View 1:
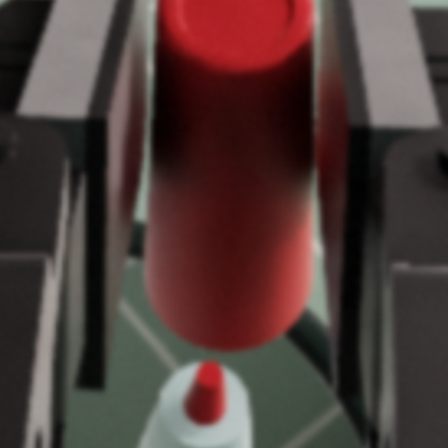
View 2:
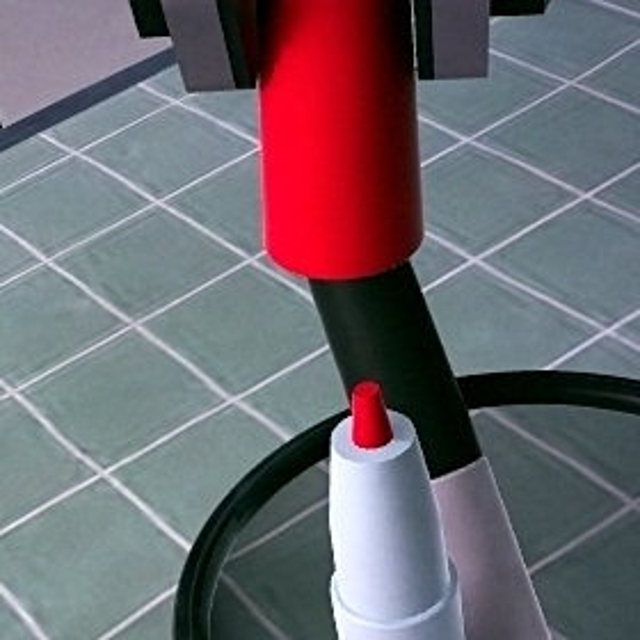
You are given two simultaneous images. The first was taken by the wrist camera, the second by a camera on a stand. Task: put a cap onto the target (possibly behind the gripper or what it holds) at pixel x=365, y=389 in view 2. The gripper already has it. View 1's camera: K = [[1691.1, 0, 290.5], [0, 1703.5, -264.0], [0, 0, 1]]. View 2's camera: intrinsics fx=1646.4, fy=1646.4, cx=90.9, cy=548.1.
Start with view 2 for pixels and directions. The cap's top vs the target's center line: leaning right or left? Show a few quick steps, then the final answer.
Lower end at (343, 237)
20 mm back along its center line: (335, 63)
If it were straight, that would be at (319, 68)
The difference has a component of 17.0 px right
At about 10.16 px/mm, that's 17.0 / 10.16 = 1.7 mm
Its top leans asin(1.7 / 20) = 5° that way, so its lower end points left
So: Right
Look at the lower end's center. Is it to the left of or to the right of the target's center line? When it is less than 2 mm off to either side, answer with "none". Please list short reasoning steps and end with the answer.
Lower end at (343, 237), target at (365, 389)
Gap along the axis ≈ 21.1 mm
Pushed straight on, it lands at (365, 390)
Its miss has a component of 0.5 px left
Scale that way ≈ 8.72 px/mm
Offset = 0.5 / 8.72 = 0.1 mm
So: none
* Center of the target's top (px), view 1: (210, 374)
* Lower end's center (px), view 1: (228, 271)
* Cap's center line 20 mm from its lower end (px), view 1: (231, 164)
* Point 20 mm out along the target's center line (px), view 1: (227, 277)
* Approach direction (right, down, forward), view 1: [-0.12, 0.74, 0.66]
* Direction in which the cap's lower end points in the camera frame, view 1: [-0.04, 0.72, 0.69]
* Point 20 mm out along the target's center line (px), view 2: (345, 245)
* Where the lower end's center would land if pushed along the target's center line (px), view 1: (211, 374)
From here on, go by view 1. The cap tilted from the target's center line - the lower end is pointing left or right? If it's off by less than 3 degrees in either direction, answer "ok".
Right
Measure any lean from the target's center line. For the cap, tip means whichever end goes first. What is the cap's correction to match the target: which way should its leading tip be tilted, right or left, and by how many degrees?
Left, 4 degrees
